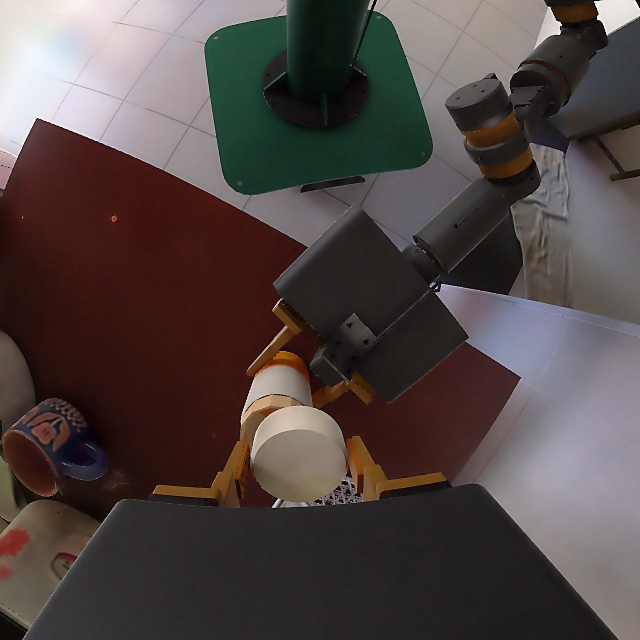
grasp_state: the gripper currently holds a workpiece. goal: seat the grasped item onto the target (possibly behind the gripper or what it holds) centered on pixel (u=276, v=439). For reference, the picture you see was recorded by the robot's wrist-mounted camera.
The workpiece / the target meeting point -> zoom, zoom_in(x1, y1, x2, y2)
zoom_in(160, 280, 380, 500)
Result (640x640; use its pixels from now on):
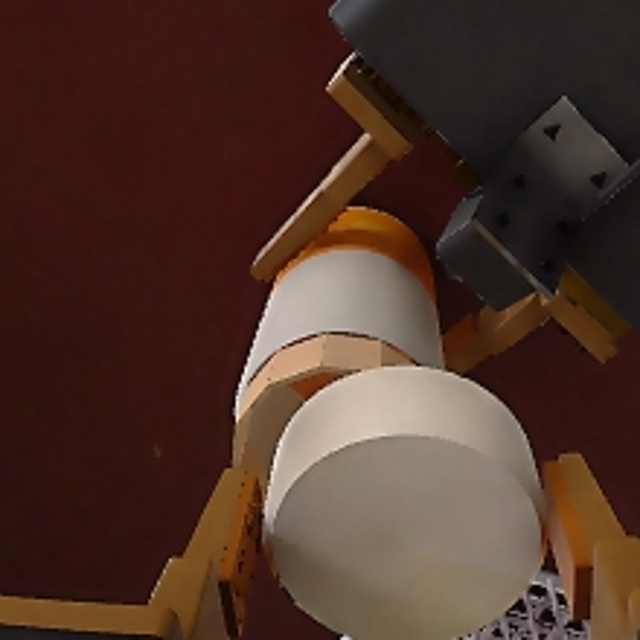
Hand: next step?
Shift the workpiece 13.6 mm left and 7.8 mm away from the camera. Then guide it straight on.
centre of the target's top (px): (338, 463)
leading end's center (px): (403, 481)
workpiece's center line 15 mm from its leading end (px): (405, 523)
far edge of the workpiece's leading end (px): (399, 582)
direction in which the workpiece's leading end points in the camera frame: [-0.07, -0.18, 0.98]
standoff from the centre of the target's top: 19.4 mm
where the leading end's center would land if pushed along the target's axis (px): (402, 435)
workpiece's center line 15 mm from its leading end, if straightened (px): (405, 523)
